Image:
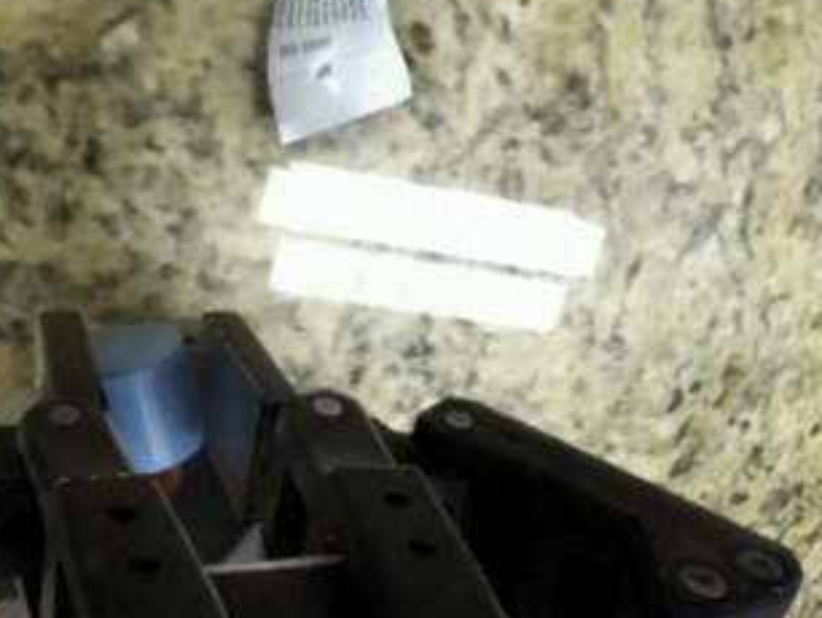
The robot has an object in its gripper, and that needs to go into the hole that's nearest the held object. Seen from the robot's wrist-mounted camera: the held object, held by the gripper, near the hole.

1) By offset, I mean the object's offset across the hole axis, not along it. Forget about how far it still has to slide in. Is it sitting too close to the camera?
Yes
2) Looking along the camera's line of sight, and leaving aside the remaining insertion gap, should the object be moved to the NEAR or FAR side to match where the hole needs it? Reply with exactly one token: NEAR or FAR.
FAR
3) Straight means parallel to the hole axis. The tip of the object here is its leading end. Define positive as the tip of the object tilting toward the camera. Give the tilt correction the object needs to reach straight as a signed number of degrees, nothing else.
-3
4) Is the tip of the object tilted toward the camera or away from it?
toward
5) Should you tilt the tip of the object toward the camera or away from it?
away
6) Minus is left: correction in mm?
-7.0 mm
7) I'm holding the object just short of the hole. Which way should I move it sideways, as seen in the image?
Left.
